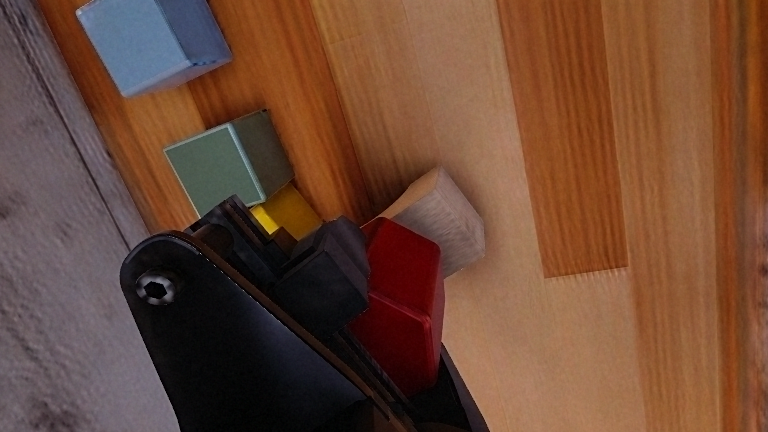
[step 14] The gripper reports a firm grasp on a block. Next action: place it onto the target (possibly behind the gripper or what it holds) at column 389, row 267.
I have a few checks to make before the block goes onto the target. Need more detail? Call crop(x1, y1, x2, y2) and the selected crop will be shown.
crop(230, 52, 610, 432)
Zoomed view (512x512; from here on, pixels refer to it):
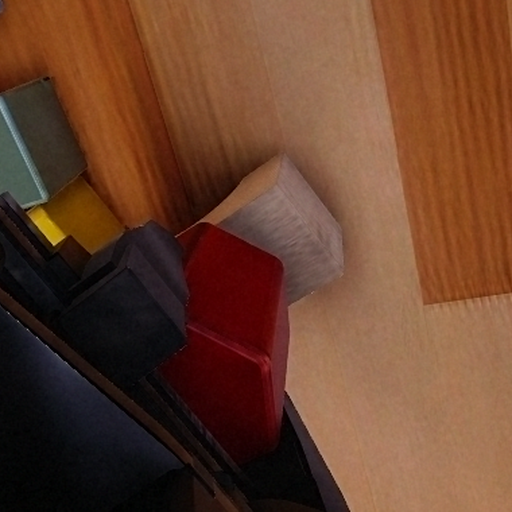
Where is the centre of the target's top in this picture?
(214, 289)
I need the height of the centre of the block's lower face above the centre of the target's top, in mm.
8
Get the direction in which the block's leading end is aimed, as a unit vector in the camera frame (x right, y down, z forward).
[0.18, -0.37, 0.91]
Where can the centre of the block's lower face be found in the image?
(211, 298)
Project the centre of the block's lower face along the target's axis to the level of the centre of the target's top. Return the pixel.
(216, 284)
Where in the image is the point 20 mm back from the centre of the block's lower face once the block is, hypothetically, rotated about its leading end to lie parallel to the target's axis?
(195, 344)
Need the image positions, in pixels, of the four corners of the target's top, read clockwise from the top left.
(96, 303), (276, 183), (345, 275), (162, 378)
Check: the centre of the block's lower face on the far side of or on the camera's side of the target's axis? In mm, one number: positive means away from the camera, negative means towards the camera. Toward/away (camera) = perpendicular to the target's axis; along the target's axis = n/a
-2
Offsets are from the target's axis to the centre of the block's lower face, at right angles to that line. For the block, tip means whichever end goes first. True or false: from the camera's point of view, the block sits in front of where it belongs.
True
